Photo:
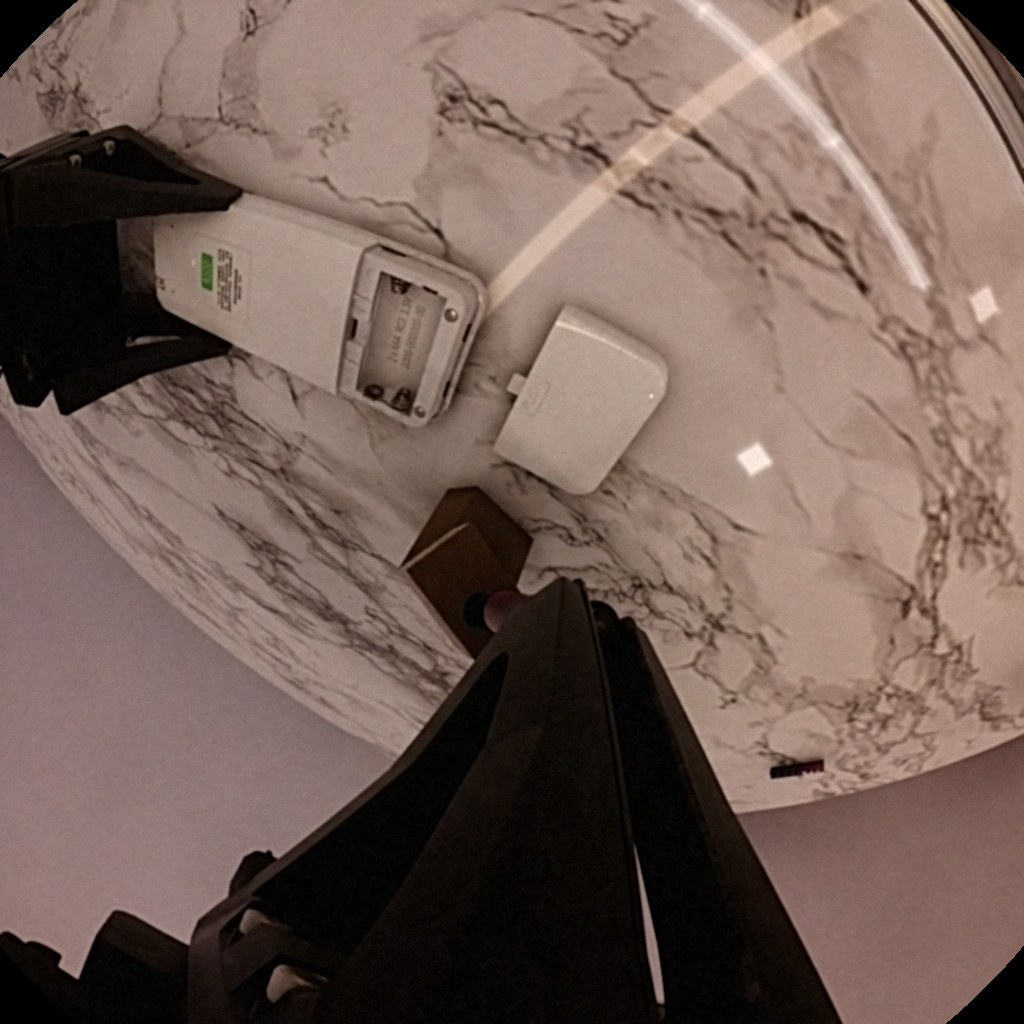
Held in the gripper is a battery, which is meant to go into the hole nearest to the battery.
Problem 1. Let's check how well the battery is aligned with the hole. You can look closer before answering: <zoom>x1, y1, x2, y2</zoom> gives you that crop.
<zoom>400, 530, 530, 660</zoom>
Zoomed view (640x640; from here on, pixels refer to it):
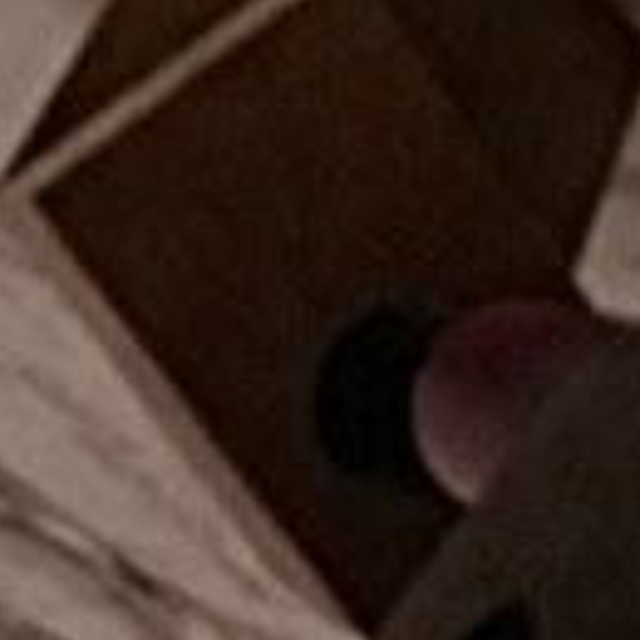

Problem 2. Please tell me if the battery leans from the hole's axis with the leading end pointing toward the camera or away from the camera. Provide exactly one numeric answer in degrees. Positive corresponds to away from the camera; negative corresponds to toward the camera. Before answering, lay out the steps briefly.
Leading end at [507, 405]
10 mm back along its center line: [581, 423]
If it were straight, that would be at [579, 422]
The difference has a component of 2.3 px away from the camera
At about 20.91 px/mm, that's 2.3 / 20.91 = 0.1 mm
Its back end leans asin(0.1 / 10) = 1° that way, so its leading end points toward the camera
Answer: -1

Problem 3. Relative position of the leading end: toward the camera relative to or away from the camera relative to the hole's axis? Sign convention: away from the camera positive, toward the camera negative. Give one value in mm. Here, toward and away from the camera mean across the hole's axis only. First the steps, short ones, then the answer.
Leading end at [507, 405], hole at [409, 401]
Gap along the axis ≈ 27.3 mm
Pushed straight in, it lands at [361, 369]
Its miss has a component of 53.9 px toward the camera
Scale that way ≈ 15.95 px/mm
Offset = 53.9 / 15.95 = 3.4 mm
Answer: -3.4
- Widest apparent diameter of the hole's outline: 191 px
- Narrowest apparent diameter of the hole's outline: 183 px
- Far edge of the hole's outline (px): [497, 424]
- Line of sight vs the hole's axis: 17°
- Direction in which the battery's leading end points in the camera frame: [-0.35, 0.12, 0.93]
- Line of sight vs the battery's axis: 20°
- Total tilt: 1°
